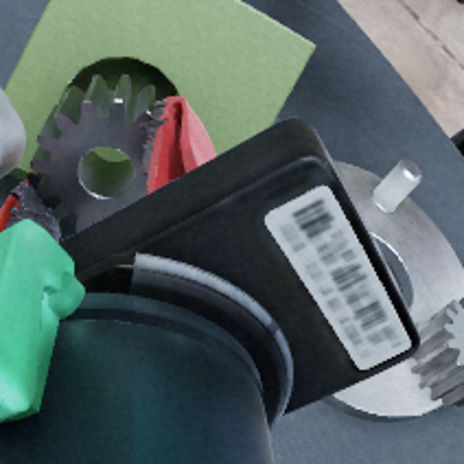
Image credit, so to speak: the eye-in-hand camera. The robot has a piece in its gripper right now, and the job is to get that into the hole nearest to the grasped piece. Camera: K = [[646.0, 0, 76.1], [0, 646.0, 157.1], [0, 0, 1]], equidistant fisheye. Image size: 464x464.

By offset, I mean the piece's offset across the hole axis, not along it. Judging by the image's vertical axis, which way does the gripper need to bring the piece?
Up
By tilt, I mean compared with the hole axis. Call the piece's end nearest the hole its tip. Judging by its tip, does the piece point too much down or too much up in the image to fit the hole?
up
